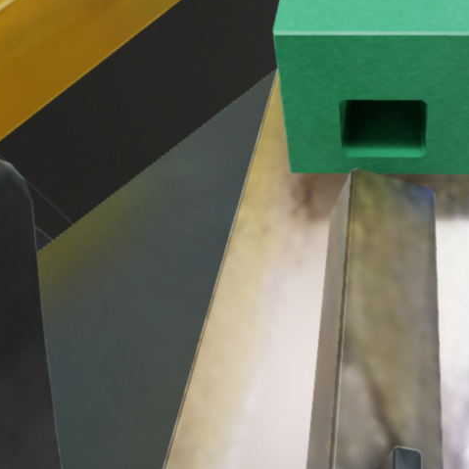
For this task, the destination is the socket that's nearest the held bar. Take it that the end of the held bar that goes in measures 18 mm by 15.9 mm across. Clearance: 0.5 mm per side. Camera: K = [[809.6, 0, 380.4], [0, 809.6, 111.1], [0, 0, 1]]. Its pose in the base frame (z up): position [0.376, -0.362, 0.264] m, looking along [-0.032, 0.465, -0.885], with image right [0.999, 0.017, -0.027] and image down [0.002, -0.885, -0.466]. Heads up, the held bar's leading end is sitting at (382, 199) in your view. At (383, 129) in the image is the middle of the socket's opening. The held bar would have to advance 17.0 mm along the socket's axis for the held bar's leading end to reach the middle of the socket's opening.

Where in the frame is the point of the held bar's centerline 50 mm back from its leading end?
(374, 429)

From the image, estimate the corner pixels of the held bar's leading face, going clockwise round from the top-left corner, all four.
(352, 163), (436, 185), (408, 232), (329, 212)

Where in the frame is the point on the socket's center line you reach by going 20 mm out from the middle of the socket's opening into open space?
(381, 195)

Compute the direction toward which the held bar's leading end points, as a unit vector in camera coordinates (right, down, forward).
[0.03, -0.67, 0.75]

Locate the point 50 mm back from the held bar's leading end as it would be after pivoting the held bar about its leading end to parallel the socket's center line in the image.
(374, 427)

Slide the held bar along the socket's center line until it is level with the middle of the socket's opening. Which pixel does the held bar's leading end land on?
(383, 143)

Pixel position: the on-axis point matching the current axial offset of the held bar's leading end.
(381, 185)

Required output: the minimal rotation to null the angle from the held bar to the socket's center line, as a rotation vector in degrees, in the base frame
[-1, 0, 0]

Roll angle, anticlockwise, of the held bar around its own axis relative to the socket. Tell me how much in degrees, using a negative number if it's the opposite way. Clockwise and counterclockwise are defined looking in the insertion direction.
-20

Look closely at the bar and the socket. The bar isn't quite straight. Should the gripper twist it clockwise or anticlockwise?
anticlockwise

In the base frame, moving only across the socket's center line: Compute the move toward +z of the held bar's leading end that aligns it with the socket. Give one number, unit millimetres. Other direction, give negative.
4

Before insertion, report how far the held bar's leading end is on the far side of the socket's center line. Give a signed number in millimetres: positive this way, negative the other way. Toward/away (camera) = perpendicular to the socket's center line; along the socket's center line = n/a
4

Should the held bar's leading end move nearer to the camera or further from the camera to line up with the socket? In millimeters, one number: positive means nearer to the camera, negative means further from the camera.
4

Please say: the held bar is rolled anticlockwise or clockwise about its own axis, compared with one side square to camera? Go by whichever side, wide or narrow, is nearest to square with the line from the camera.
clockwise

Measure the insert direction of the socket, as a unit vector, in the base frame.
[0.00, 0.93, -0.37]

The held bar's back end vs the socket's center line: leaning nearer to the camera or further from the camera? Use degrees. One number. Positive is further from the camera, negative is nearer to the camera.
1
